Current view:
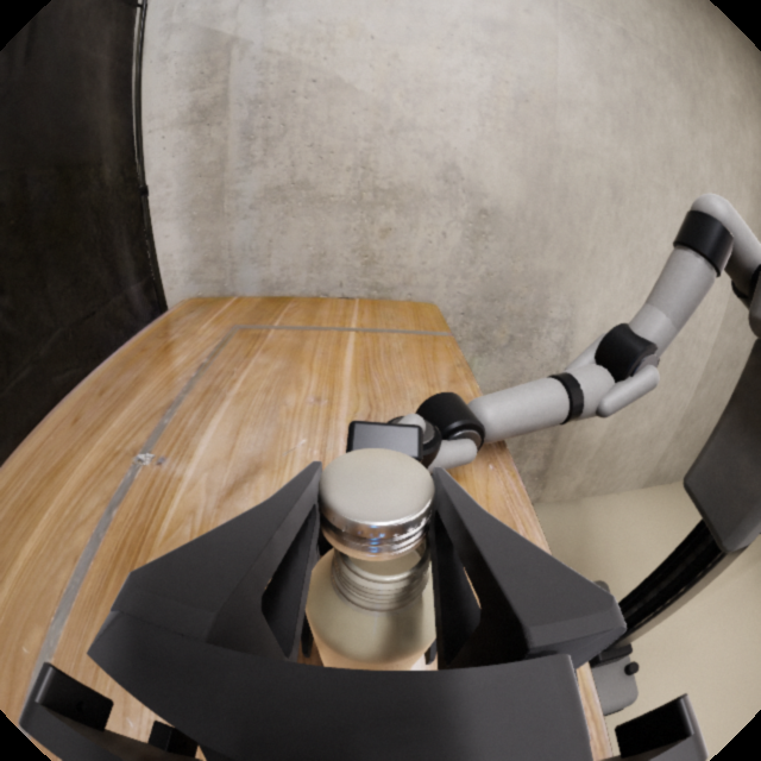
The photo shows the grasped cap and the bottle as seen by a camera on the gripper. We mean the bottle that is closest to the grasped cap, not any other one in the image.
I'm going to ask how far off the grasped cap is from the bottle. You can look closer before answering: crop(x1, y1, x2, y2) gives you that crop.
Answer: crop(270, 370, 500, 600)
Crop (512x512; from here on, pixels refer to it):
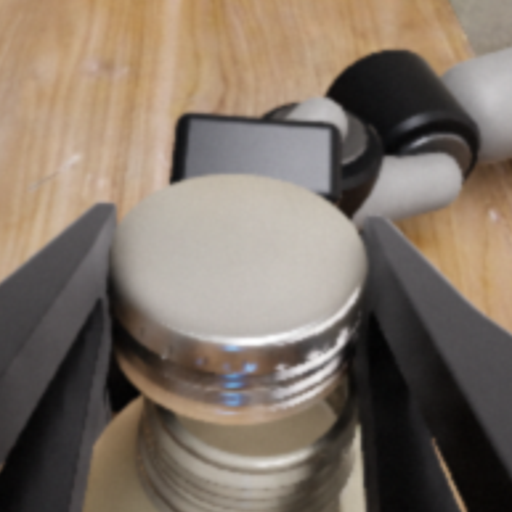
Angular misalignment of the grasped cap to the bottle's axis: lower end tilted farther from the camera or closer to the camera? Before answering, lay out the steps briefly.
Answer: If it were straight, the grasped cap would be seen about 37° from end-on
It's seen about 42° from end-on
Its upper end leans 42 - 37 = 5° farther from the camera, so its lower end points closer to the camera
Answer: Closer
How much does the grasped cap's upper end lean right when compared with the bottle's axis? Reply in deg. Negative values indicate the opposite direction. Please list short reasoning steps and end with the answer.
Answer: Lower end at [234, 325]
10 mm back along its center line: [236, 281]
If it were straight, that would be at [237, 286]
The difference has a component of 1.7 px left
At about 6.79 px/mm, that's 1.7 / 6.79 = 0.3 mm
Its upper end leans asin(0.3 / 10) = 2° that way, so its lower end points right
Answer: -2
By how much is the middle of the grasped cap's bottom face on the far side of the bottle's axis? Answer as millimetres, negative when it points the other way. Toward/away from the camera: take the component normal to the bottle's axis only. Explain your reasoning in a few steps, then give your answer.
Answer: Lower end at [234, 325], bottle at [256, 375]
Gap along the axis ≈ 4.7 mm
Pushed straight on, it lands at [232, 342]
Its miss has a component of 30.0 px farther from the camera
Scale that way ≈ 5.06 px/mm
Offset = 30.0 / 5.06 = 5.9 mm
Answer: 5.9
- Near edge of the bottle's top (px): [246, 467]
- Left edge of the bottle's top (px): [149, 362]
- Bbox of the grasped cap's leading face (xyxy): [110, 245, 357, 424]
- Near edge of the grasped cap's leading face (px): [220, 424]
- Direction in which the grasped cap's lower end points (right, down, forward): [-0.05, 0.90, 0.43]
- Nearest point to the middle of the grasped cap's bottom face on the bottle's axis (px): [258, 358]
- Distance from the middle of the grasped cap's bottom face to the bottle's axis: 7.3 mm
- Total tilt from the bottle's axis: 5°
